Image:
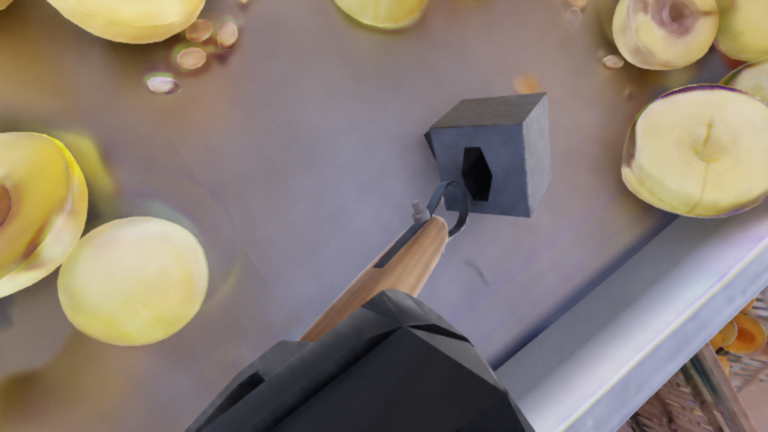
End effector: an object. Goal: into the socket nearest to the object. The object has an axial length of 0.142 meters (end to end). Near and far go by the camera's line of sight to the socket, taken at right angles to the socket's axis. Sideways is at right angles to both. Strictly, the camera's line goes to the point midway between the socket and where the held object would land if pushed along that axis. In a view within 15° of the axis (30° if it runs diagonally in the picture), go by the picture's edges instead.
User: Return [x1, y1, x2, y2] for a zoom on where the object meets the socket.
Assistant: [330, 130, 530, 330]
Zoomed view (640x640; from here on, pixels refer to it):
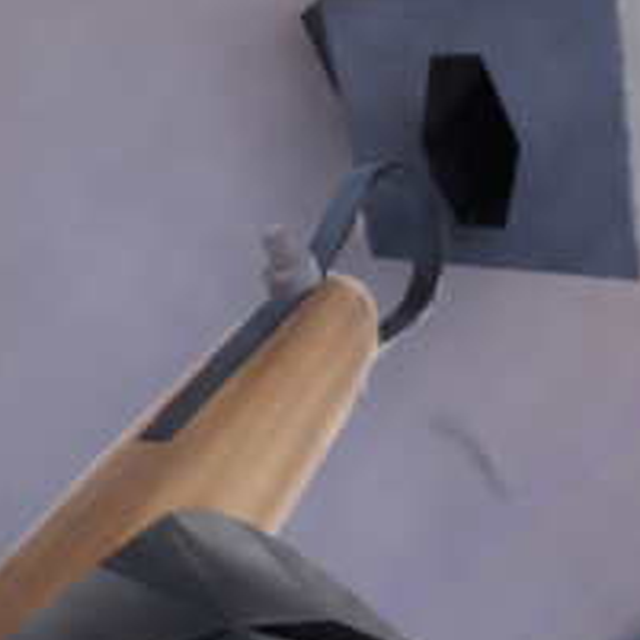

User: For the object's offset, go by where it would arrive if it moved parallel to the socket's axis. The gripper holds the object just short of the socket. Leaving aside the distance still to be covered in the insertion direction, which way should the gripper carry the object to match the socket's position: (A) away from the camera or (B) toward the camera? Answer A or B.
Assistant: B

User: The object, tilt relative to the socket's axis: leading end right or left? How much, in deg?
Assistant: 0°
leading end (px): (424, 199)
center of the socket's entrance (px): (469, 144)
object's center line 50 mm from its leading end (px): (225, 451)
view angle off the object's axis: 39°
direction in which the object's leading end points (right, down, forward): [0.52, -0.53, 0.66]
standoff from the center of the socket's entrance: 0.003 m
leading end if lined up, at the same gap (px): (460, 155)
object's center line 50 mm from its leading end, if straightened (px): (223, 449)
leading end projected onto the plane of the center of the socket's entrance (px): (434, 188)
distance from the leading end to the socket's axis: 0.008 m
